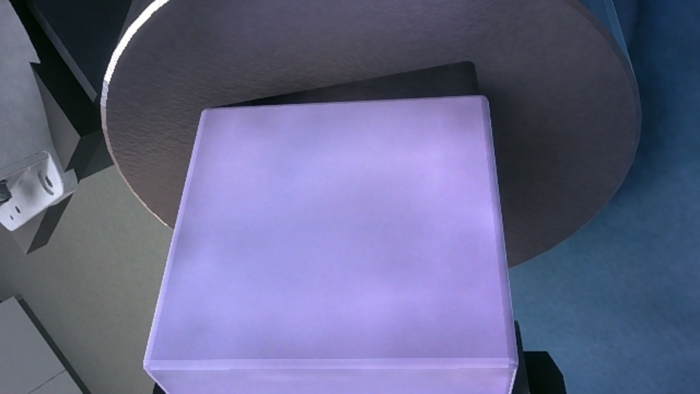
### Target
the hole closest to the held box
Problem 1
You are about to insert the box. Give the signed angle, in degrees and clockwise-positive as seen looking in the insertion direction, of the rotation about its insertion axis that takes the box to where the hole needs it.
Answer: -10°

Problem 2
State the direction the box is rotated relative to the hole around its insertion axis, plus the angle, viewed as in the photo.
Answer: clockwise, 10°

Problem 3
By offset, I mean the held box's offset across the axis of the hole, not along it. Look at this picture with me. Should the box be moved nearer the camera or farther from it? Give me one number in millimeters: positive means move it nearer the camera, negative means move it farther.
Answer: -3.9 mm

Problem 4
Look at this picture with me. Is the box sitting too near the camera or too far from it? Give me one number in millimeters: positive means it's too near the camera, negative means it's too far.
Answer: +3.9 mm

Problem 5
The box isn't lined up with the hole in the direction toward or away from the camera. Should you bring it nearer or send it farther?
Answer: Farther

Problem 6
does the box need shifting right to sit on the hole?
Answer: yes

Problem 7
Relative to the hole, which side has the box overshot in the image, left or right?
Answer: Left

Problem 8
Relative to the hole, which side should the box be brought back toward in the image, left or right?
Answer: Right
